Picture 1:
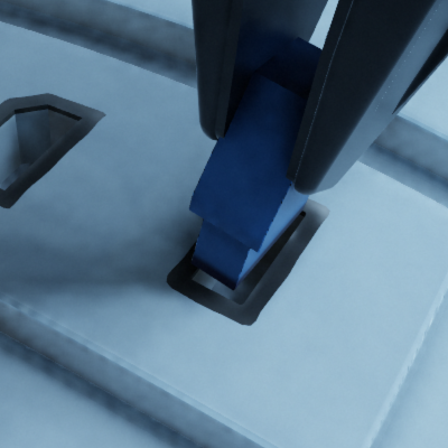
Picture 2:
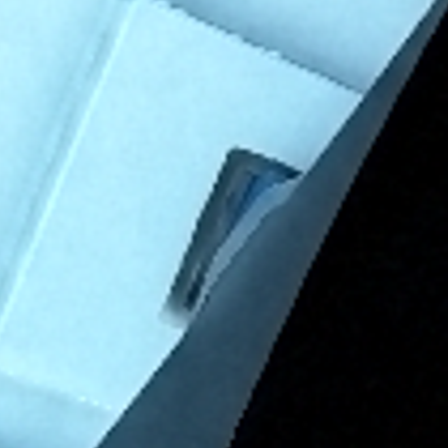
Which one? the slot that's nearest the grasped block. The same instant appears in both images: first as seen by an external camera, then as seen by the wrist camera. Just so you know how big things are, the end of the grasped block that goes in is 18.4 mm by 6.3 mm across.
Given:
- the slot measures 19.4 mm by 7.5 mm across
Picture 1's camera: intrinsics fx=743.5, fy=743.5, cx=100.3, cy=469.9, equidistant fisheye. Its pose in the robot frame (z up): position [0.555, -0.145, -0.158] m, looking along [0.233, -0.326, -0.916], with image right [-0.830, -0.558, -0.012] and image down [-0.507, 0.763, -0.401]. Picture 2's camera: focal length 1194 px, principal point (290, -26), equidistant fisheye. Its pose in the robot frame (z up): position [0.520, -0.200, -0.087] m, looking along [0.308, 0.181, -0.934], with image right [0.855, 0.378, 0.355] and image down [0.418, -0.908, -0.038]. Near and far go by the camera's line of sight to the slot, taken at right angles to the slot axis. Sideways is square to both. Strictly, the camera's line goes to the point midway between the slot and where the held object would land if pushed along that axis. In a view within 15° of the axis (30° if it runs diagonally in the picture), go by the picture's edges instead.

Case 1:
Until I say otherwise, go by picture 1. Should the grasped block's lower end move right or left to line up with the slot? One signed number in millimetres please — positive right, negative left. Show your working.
Leading end at (250, 234), slot at (251, 243)
Gap along the axis ≈ 1.5 mm
Pushed straight in, it lands at (248, 241)
Its miss has a component of 3.6 px left
Scale that way ≈ 7.82 px/mm
Offset = 3.6 / 7.82 = 0.5 mm
So: 0.5
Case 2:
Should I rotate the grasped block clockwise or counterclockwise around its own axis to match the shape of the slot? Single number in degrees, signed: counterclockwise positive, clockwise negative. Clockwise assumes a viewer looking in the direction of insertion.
3
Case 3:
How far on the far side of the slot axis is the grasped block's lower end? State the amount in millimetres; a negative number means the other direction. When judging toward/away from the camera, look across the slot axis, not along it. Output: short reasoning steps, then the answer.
Picture 1: leading end at (250, 234), slot at (251, 243)
Picture 2: leading end at (243, 251), slot at (236, 248)
Let g be the gap along the axis, d the offset away from picture 1's camera, and s the offset to the right in picture 1
s ≈ -0.5 mm
In picture 1 it looks 1.1 mm out along the axis: 0.67 g + 0.74 d = 1.1
In picture 2 it looks 0.0 mm across the axis (down is positive): 0.9 d + 0.43 s = 0.0
Solving: g = 1.4 mm, d = 0.2 mm
So: 0.2
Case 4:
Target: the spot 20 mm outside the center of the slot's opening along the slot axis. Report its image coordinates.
(278, 125)
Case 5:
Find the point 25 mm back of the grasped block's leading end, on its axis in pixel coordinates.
(305, 83)
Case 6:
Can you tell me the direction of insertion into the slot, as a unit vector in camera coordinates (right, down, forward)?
[0.01, 0.40, 0.92]
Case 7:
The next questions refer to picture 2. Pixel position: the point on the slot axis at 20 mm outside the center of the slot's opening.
(293, 279)
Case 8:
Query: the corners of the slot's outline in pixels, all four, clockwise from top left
(240, 167), (290, 188), (233, 327), (181, 308)
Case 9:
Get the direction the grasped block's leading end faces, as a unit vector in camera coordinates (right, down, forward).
[-0.27, 0.05, 0.96]
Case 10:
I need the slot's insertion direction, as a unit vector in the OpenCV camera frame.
[-0.36, 0.04, 0.93]
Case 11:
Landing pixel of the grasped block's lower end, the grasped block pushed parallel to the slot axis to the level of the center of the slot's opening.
(240, 249)
